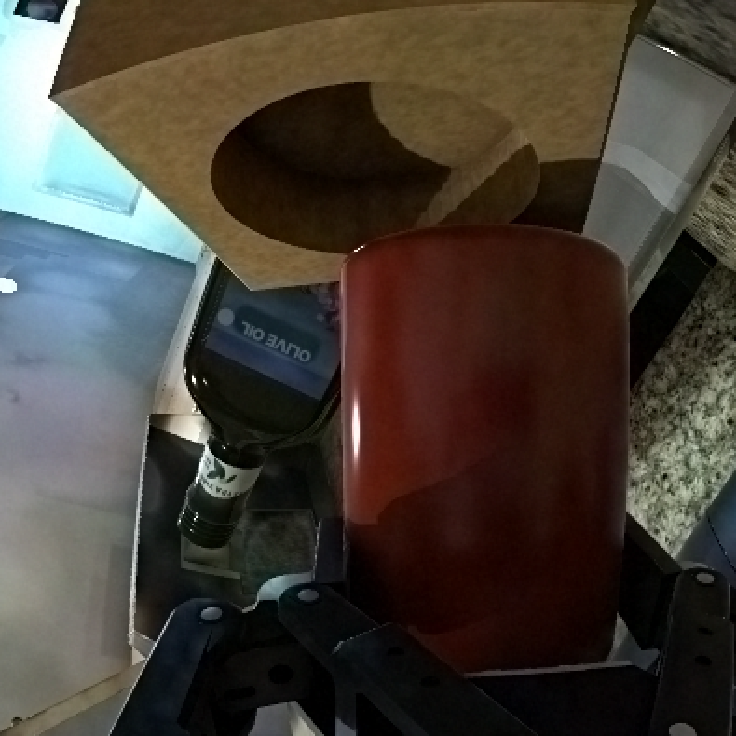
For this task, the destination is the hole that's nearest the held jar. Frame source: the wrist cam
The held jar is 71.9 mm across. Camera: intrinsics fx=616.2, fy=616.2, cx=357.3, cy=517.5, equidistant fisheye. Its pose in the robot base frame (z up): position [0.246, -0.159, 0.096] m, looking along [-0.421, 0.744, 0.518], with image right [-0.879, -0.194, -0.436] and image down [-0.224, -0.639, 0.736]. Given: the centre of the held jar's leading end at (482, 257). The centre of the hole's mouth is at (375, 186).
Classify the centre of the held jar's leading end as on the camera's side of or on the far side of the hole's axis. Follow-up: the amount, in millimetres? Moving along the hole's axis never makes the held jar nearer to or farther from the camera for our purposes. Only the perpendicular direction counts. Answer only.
Far side, 23.5 mm
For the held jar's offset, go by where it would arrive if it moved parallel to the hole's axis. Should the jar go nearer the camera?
Yes
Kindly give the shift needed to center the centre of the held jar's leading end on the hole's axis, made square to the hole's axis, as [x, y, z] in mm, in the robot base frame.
[32.7, -9.2, 1.2]
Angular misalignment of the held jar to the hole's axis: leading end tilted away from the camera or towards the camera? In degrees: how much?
Towards, 13°
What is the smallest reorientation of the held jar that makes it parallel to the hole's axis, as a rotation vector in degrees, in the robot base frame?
[11, 3, 6]
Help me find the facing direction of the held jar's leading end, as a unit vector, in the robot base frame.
[0.32, 0.49, -0.81]
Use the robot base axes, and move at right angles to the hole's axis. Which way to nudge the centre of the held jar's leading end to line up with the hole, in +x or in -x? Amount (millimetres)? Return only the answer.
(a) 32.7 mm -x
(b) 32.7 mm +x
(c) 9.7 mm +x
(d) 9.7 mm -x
b
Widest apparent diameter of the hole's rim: 330 px
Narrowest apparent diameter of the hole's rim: 174 px
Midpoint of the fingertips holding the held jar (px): (474, 535)
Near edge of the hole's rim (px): (352, 82)
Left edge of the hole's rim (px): (219, 202)
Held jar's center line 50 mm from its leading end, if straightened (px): (491, 451)
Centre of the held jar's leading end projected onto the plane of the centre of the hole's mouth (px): (480, 231)
